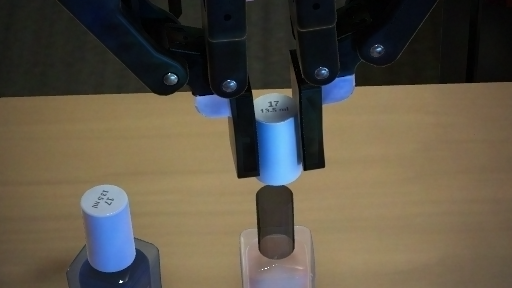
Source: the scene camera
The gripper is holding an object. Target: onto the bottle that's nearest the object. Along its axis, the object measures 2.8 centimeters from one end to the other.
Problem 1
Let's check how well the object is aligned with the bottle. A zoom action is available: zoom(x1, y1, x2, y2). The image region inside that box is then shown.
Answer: zoom(210, 80, 350, 220)
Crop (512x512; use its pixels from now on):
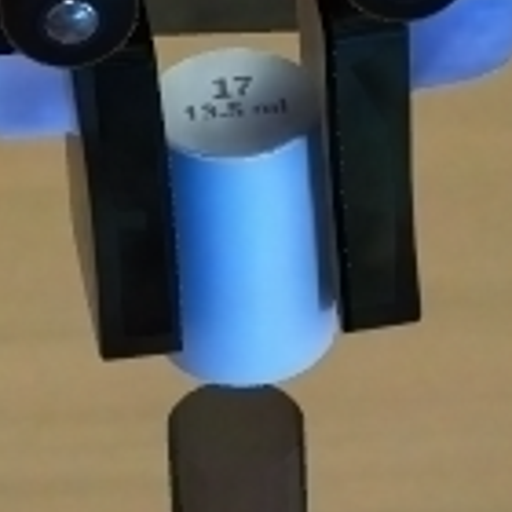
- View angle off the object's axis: 49 deg
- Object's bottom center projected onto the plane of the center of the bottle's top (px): (248, 395)
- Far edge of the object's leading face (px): (242, 267)
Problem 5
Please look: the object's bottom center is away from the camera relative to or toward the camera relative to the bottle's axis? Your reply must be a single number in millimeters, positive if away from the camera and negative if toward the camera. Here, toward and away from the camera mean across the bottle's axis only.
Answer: 4.0
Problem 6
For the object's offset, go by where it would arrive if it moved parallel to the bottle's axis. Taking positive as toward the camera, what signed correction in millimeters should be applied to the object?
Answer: +4.0 mm
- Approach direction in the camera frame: [0.04, 0.75, 0.66]
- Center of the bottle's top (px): (235, 425)
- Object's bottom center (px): (245, 326)
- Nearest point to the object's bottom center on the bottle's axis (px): (232, 355)
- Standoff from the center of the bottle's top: 9.0 mm
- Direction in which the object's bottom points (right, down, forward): [0.05, 0.76, 0.65]
